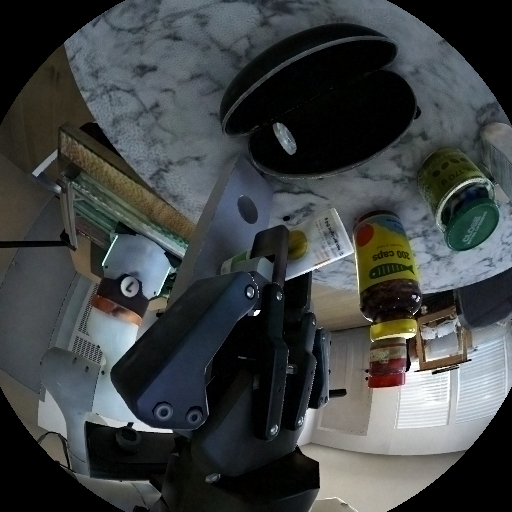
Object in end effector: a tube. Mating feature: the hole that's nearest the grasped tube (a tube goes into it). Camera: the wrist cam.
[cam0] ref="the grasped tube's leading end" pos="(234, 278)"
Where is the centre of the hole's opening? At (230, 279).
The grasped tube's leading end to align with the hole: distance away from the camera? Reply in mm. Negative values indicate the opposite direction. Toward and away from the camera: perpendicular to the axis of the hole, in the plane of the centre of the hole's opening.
2
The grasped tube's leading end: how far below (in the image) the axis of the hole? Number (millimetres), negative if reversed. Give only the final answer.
0
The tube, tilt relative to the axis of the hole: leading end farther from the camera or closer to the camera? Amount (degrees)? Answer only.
7° closer
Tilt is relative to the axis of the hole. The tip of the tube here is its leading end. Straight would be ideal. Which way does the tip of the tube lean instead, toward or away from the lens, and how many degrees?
Toward the lens, 7°
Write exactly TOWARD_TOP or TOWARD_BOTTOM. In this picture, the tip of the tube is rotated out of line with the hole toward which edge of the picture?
TOWARD_BOTTOM
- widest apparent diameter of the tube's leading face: 39 px
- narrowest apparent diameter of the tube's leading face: 23 px
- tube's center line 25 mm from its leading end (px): (262, 266)
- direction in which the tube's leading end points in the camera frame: [-0.80, 0.38, 0.46]
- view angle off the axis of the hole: 45°
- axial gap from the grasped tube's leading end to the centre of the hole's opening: 6 mm
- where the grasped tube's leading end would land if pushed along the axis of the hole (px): (229, 279)
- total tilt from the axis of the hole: 12°
